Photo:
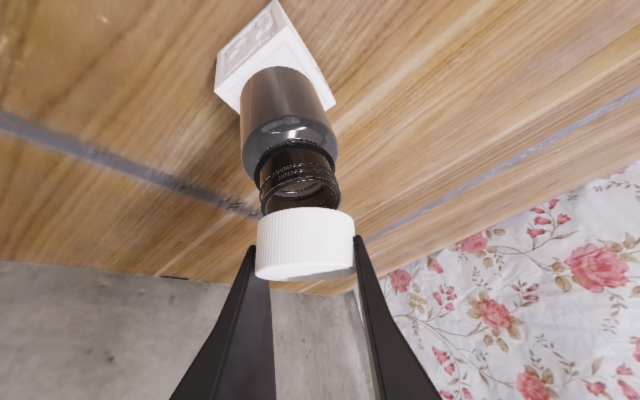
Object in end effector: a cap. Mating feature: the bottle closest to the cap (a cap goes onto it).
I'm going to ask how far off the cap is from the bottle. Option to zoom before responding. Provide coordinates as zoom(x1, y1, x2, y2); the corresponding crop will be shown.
zoom(180, 130, 360, 310)
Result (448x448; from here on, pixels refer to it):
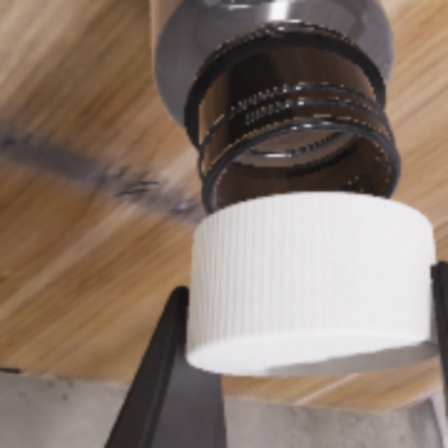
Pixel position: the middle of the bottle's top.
[305, 193]
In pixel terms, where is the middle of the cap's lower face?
[314, 239]
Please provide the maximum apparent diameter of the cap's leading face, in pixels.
238
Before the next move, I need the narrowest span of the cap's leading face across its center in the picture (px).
82
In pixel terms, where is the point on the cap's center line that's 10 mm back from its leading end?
[316, 302]
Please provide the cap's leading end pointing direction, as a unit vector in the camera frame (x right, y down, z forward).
[-0.05, -0.90, 0.44]
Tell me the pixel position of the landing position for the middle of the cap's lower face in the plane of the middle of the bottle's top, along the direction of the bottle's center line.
[306, 201]
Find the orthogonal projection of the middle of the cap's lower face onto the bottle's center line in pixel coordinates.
[314, 232]
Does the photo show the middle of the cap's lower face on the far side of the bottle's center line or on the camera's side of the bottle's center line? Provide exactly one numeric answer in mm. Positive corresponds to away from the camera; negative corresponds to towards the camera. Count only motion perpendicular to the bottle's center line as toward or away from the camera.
2
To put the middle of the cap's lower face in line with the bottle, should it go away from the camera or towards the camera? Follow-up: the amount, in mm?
2 mm towards
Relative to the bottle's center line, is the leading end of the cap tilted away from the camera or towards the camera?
Towards
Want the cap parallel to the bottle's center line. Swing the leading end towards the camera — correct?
No
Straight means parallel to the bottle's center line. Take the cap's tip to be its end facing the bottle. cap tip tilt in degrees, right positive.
10
